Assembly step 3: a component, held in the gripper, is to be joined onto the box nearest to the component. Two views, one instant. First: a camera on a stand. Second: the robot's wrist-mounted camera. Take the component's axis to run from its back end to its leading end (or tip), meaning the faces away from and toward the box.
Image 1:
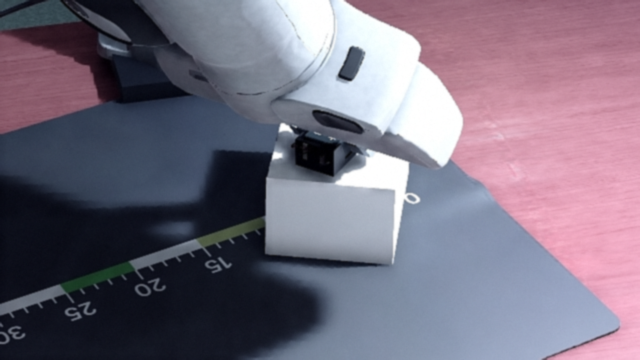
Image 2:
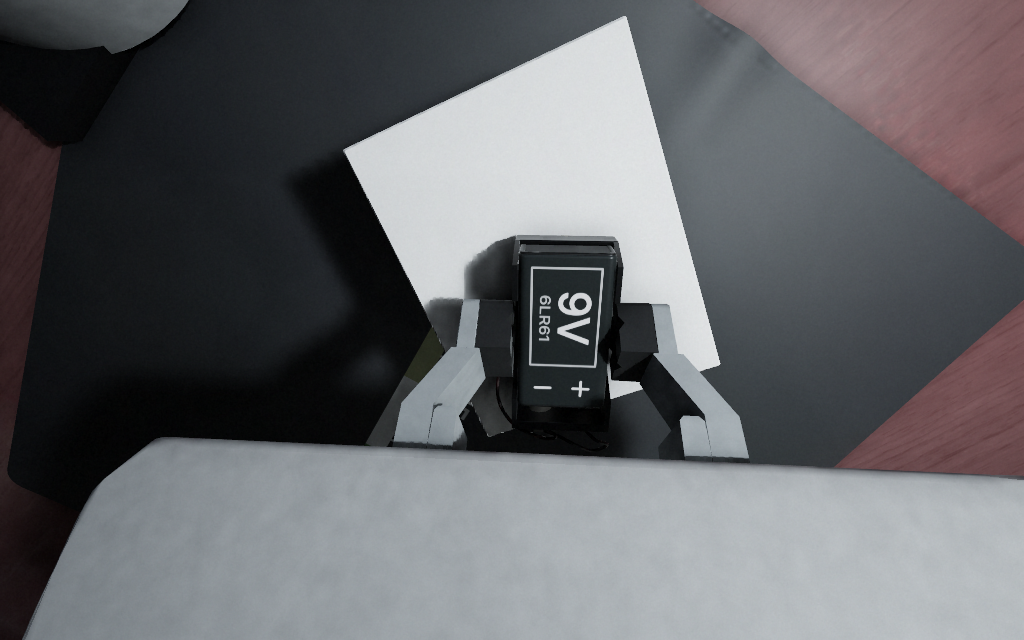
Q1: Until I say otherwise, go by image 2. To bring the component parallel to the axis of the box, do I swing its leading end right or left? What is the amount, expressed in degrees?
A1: Left, 0.7°

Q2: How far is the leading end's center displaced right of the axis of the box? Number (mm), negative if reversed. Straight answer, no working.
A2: 3.5

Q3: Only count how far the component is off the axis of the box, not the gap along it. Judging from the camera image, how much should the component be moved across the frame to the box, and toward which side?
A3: 3.5 mm toward the left

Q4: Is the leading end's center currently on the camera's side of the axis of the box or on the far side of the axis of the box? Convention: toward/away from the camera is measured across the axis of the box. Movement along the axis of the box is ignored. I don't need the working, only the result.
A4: Far side

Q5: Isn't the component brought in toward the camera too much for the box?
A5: No

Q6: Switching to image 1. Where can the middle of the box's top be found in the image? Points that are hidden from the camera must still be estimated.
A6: [340, 136]

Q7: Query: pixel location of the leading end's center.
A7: [335, 150]

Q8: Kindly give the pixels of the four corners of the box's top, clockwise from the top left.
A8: [288, 88], [412, 97], [395, 188], [265, 178]

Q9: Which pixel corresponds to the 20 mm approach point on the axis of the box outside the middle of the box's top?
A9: [340, 112]

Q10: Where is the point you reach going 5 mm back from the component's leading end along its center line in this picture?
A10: [335, 144]

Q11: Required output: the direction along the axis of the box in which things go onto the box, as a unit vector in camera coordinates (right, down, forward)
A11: [0.00, 0.81, 0.58]

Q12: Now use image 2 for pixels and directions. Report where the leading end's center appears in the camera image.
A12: [561, 321]

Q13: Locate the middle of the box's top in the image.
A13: [544, 265]

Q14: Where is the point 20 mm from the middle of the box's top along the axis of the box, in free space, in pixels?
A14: [545, 284]

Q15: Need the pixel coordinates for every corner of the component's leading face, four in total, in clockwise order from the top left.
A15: [516, 234], [614, 235], [600, 397], [515, 394]

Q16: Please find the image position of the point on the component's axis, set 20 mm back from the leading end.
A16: [563, 347]

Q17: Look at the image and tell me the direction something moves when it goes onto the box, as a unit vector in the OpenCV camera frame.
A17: [0.06, -0.37, 0.93]

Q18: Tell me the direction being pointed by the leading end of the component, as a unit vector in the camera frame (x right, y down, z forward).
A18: [0.07, -0.36, 0.93]

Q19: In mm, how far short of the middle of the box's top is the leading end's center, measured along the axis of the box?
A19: 1.9 mm

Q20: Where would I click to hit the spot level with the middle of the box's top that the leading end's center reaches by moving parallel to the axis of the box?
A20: [560, 319]

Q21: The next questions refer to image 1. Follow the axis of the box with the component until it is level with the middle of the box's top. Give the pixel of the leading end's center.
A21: [335, 152]

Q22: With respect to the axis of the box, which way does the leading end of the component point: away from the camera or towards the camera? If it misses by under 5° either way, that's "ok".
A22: ok
